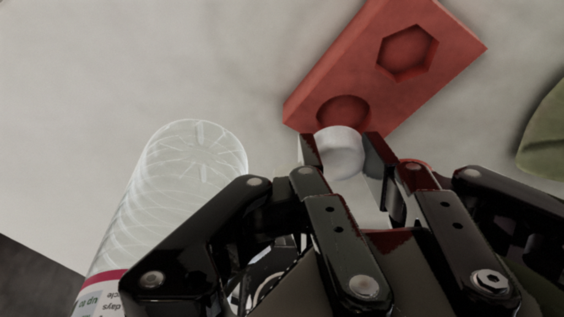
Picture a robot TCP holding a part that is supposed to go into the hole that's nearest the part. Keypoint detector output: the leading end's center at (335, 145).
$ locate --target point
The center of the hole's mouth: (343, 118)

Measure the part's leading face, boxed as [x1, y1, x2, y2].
[307, 125, 362, 164]

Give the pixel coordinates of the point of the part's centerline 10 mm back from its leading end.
(337, 160)

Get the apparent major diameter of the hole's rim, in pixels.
57 px

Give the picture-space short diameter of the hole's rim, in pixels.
44 px

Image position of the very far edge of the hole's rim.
(346, 139)

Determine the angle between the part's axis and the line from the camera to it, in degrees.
46 degrees

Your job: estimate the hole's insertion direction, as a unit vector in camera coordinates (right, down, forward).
[0.03, -0.69, 0.72]

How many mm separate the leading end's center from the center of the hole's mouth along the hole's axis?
15.3 mm

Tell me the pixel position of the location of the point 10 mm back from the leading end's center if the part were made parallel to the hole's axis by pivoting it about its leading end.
(336, 159)

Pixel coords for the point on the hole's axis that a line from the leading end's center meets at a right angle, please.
(346, 137)

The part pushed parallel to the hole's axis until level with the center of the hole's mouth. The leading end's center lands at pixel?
(332, 126)

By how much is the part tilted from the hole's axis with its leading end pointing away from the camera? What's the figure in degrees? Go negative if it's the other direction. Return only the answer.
-4

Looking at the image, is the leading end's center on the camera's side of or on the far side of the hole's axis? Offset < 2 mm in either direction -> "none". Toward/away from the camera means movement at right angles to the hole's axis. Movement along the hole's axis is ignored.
far side

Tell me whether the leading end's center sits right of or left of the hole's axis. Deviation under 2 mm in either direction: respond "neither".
left

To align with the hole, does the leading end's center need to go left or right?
right

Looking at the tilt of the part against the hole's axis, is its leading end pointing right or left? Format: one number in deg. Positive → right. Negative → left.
-1

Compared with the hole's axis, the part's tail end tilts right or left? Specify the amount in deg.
right, 1 degree
